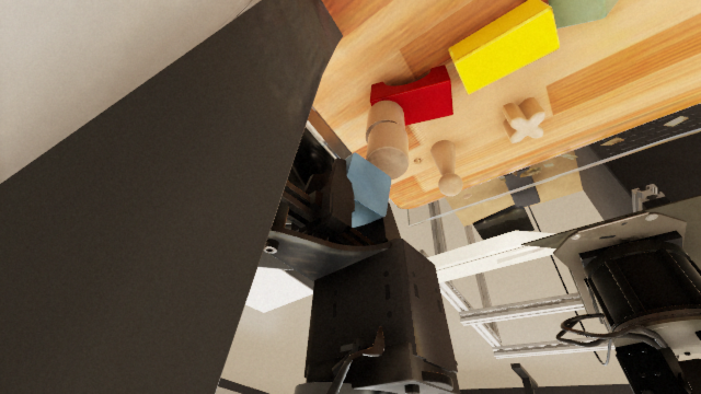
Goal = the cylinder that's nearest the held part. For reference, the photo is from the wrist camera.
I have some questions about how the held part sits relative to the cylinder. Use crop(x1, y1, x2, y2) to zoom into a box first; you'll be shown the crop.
crop(280, 80, 470, 270)
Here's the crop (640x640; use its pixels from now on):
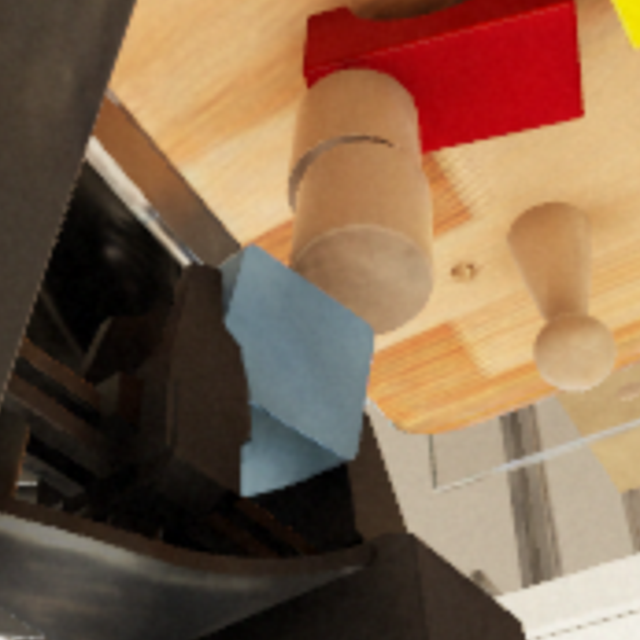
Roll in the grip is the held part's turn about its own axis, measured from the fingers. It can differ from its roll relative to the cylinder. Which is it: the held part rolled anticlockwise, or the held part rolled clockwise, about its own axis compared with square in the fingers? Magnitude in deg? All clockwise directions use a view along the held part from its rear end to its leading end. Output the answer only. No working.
Anticlockwise, 10 deg
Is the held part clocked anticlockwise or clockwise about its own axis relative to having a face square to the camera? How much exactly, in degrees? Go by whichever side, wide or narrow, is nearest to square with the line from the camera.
Clockwise, 30 deg
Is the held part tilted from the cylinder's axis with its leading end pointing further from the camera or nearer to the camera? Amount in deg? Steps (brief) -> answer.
Leading end at (262, 317)
10 mm back along its center line: (251, 360)
If it were straight, that would be at (258, 354)
The difference has a component of 7.5 px further from the camera
At about 4.1 px/mm, that's 7.5 / 4.1 = 1.8 mm
Its rear end leans asin(1.8 / 10) = 10° that way, so its leading end points nearer to the camera
=> Nearer, 10 deg
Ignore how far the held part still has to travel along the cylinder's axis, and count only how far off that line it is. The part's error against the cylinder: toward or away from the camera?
Toward
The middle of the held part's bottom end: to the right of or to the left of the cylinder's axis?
Left
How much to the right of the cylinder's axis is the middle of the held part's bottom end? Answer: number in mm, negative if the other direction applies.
-18.0
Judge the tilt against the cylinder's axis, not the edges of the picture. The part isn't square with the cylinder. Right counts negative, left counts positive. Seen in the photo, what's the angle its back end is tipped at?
7°
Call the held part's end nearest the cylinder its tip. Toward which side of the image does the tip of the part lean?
Right
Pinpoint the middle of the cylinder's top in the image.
(360, 286)
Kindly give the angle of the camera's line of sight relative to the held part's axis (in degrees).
52 deg
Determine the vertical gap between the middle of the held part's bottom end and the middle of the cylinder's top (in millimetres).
15.6 mm
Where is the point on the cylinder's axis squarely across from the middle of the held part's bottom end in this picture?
(359, 339)
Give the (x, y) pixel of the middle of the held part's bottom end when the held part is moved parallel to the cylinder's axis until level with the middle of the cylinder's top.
(269, 265)
